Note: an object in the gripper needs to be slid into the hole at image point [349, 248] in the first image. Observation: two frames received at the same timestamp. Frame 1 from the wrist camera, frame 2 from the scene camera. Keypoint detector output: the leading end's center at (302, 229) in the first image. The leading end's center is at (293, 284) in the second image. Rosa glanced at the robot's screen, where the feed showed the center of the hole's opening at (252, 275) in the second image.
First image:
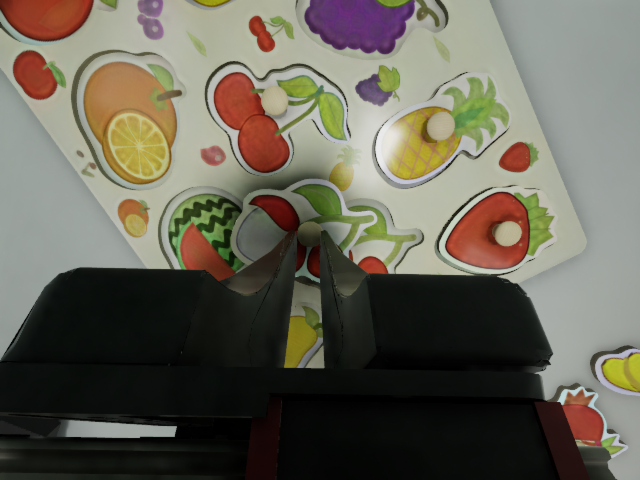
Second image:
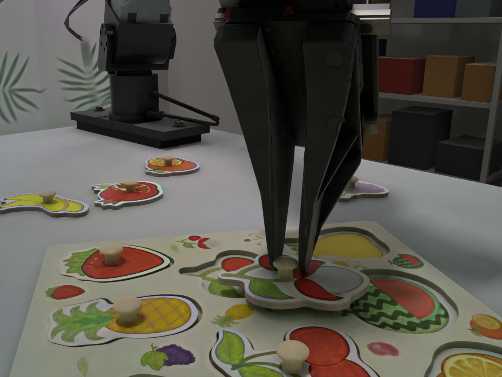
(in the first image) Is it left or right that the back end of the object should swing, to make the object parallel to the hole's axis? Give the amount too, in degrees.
left, 1°

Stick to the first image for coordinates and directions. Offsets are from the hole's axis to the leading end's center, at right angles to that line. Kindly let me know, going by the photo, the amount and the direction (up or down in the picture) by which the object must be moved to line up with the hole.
Down, 11.5 mm

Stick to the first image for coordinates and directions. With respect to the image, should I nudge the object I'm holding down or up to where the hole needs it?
down

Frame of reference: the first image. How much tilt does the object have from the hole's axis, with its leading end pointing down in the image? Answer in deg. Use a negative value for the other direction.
1
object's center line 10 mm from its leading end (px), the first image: (301, 233)
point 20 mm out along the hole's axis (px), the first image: (352, 258)
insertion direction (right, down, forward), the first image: [0.02, -0.22, 0.98]
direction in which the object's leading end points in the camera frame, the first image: [0.00, -0.21, 0.98]
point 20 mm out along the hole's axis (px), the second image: (252, 242)
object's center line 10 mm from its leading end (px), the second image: (293, 266)
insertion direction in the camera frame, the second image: [-0.01, 0.96, 0.29]
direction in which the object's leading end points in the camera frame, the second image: [0.00, 0.95, 0.30]
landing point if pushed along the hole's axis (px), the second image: (293, 291)
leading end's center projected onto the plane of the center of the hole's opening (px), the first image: (303, 228)

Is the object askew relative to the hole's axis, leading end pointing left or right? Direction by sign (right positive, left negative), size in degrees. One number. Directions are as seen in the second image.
1

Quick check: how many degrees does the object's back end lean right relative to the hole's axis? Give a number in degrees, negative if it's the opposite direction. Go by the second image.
-1

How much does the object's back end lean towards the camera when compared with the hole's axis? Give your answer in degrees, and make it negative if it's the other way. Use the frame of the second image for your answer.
0
